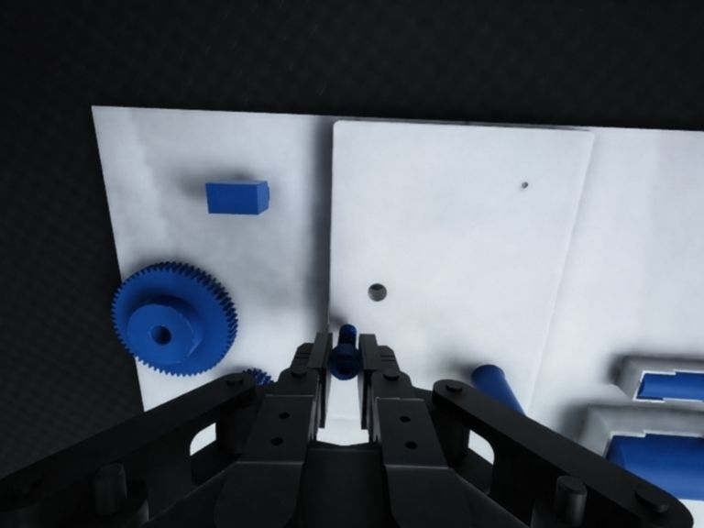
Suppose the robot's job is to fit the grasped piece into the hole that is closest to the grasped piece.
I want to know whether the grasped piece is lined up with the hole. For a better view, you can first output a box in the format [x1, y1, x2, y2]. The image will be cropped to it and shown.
[300, 260, 430, 390]
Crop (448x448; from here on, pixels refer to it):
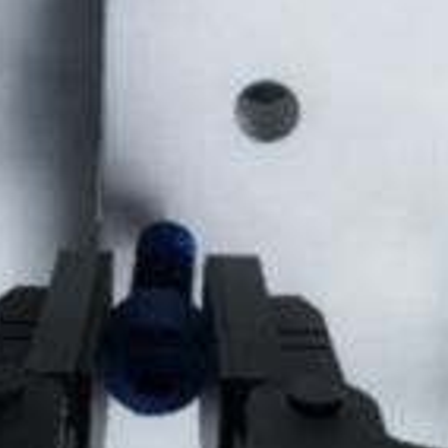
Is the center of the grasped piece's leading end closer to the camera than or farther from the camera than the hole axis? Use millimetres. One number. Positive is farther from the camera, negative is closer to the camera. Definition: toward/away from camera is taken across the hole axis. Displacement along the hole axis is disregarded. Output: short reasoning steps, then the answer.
Leading end at (166, 246), hole at (266, 112)
Gap along the axis ≈ 5.3 mm
Pushed straight in, it lands at (168, 227)
Its miss has a component of 121.3 px farther from the camera
Scale that way ≈ 6.54 px/mm
Offset = 121.3 / 6.54 = 18.5 mm
=> 18.5
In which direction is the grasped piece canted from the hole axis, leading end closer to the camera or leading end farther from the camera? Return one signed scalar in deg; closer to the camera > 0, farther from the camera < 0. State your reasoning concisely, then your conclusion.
If it were straight, the grasped piece would be seen about 29° from end-on
It's seen about 31° from end-on
Its tail end leans 31 - 29 = 2° farther from the camera, so its leading end points closer to the camera
=> 2
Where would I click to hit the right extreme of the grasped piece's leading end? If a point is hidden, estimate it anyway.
(196, 247)
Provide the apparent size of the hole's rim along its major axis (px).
66 px
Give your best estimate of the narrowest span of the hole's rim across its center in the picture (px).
61 px
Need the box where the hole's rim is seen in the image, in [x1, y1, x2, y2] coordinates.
[233, 81, 299, 142]
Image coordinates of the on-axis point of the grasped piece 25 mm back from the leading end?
(155, 355)
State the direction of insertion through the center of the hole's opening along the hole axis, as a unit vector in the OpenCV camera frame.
[0.05, -0.32, 0.95]
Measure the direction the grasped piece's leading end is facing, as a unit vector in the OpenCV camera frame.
[0.04, -0.34, 0.94]
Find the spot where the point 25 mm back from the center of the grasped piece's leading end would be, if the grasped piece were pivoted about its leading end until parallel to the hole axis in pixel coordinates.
(153, 350)
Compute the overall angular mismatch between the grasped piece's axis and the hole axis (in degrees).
2°
